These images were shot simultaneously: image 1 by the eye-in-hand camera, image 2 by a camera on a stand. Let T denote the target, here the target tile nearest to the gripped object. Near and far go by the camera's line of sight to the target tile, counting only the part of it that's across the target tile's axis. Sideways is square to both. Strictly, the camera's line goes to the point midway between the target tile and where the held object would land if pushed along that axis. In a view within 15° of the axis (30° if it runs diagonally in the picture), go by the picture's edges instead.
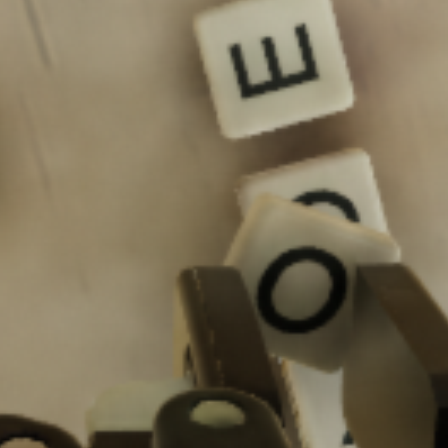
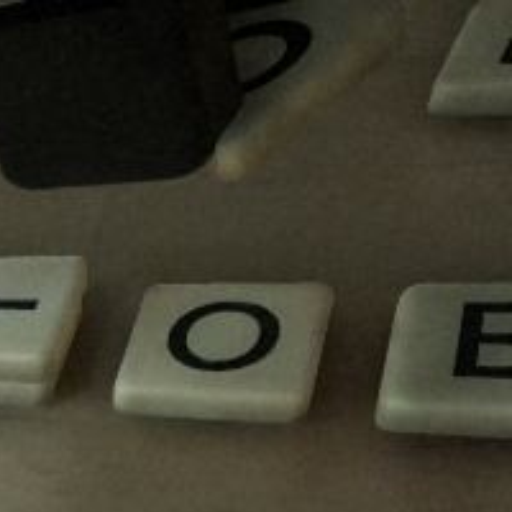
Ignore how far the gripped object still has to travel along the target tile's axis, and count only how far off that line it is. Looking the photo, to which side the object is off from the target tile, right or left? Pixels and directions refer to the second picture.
Left
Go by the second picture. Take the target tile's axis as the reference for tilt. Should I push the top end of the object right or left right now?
Right
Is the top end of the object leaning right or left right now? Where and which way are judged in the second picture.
Left
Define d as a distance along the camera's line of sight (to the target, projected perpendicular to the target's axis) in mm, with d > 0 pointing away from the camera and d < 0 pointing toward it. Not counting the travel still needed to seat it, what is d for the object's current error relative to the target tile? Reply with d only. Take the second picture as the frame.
6.5
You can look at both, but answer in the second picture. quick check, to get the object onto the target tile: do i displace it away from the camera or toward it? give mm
toward the camera, 6.5 mm
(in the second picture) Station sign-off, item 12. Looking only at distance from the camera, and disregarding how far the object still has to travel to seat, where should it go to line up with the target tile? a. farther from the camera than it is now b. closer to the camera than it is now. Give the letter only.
b
